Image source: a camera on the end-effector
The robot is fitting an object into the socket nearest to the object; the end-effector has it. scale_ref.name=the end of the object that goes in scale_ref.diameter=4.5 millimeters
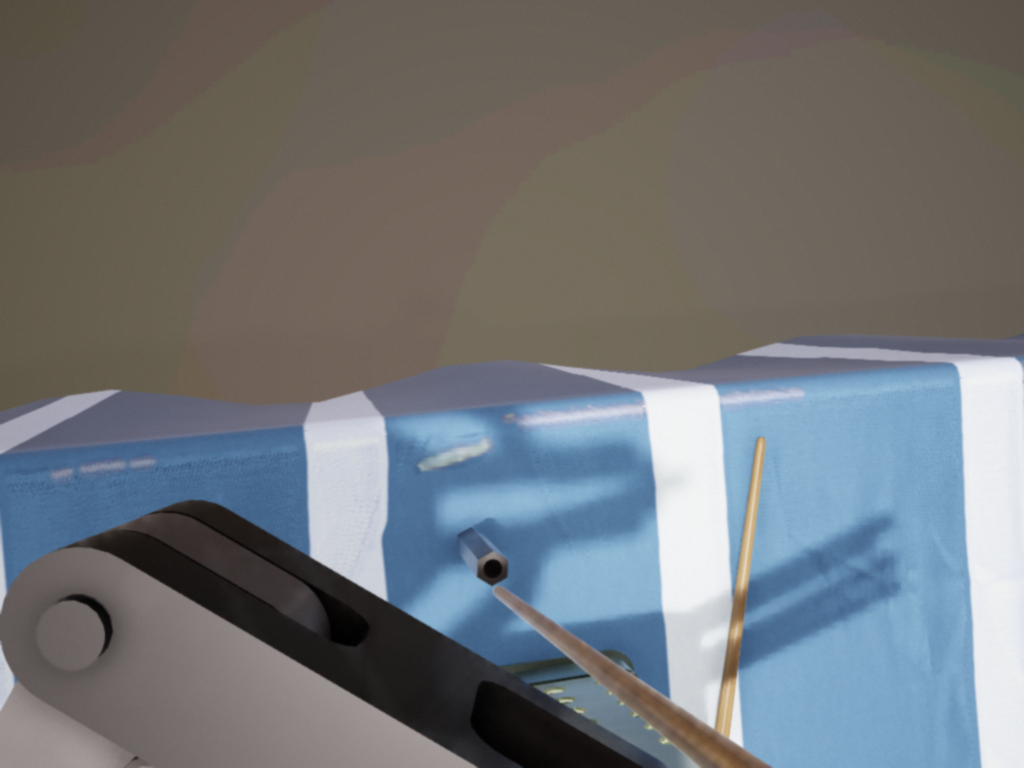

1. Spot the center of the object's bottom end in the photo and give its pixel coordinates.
(497, 590)
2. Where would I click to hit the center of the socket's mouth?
(492, 568)
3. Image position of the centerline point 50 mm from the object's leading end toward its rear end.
(545, 626)
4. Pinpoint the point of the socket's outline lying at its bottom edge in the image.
(492, 578)
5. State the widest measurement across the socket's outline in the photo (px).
19 px
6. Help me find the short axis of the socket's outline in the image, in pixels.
18 px
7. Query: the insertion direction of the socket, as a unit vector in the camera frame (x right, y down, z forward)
[-0.18, -0.01, 0.98]
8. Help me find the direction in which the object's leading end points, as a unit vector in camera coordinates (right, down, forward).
[-0.28, 0.00, 0.96]
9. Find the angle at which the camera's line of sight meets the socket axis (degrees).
14.1 deg
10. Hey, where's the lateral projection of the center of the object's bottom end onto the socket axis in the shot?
(499, 576)
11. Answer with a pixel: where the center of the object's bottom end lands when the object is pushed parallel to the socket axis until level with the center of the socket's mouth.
(490, 582)
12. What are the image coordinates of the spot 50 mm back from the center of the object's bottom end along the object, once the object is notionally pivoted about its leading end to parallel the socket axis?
(527, 628)
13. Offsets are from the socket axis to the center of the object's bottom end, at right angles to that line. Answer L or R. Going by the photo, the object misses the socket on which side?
L
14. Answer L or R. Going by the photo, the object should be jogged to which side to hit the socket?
R
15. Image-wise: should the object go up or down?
Up
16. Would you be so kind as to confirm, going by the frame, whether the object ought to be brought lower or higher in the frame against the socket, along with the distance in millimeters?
Higher, 4.4 mm
